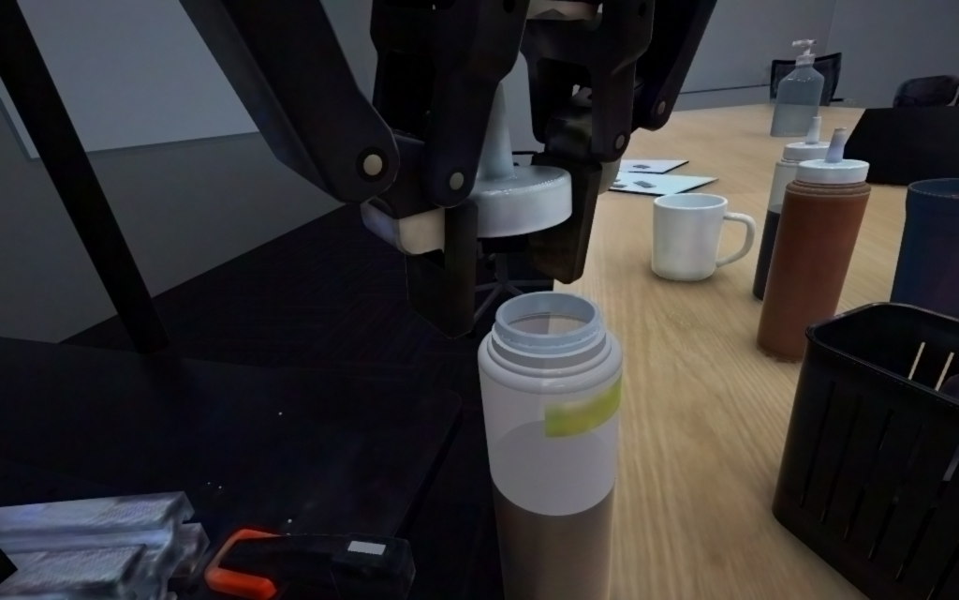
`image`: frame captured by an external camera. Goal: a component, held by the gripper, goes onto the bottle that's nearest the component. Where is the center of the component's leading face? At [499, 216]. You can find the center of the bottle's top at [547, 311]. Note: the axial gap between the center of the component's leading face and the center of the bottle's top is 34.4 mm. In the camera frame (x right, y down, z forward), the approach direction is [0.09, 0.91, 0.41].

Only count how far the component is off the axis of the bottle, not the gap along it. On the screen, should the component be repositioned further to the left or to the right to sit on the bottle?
It should be repositioned further to the right.
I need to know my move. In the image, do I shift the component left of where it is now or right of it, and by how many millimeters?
Right of it, 13 mm
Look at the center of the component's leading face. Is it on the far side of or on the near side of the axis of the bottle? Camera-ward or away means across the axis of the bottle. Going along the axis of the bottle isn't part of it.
near side
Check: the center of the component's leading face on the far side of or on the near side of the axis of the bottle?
near side
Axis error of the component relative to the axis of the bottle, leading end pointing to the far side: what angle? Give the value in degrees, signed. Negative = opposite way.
0.5
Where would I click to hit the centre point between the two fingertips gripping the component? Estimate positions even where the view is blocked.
[499, 296]
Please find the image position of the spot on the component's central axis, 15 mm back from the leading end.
[495, 161]
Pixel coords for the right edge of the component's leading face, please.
[571, 210]
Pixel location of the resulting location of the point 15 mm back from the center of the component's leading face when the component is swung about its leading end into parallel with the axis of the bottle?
[495, 160]
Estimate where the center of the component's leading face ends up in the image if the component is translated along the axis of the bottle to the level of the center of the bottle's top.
[507, 324]
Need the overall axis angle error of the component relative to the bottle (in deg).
0.5
